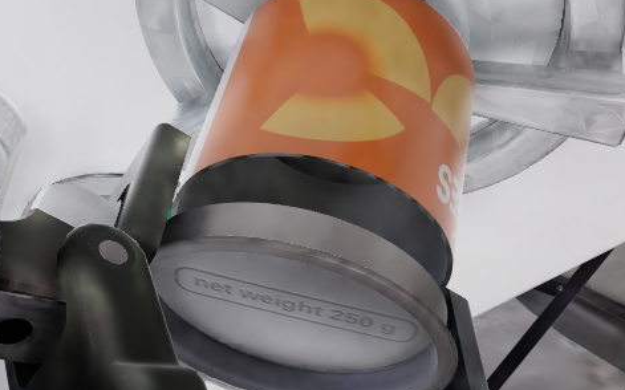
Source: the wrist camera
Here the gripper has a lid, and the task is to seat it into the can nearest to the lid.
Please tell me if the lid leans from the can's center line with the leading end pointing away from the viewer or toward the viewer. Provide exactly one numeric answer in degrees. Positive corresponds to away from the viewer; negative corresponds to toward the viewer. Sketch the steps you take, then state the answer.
If it were straight, the lid would be seen about 60° from end-on
It's seen about 61° from end-on
Its back end leans 61 - 60 = 1° away from the viewer, so its leading end points toward the viewer
Answer: -1

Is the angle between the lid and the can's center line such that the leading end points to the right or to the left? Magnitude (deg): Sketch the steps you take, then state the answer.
Leading end at (291, 299)
10 mm back along its center line: (279, 343)
If it were straight, that would be at (279, 343)
The difference has a component of 0.2 px to the right
At about 5.24 px/mm, that's 0.2 / 5.24 = 0.0 mm
Its back end leans asin(0.0 / 10) = 0° that way
Answer: 0°

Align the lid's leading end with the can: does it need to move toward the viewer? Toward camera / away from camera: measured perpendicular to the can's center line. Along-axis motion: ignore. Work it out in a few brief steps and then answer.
Leading end at (291, 299), can at (307, 251)
Gap along the axis ≈ 20.8 mm
Pushed straight in, it lands at (312, 217)
Its miss has a component of 33.7 px toward the viewer
Scale that way ≈ 2.64 px/mm
Offset = 33.7 / 2.64 = 12.8 mm
Answer: No
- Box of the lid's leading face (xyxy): [143, 203, 447, 369]
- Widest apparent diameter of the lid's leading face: 310 px
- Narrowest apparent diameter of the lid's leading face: 154 px
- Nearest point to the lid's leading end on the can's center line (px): (287, 329)
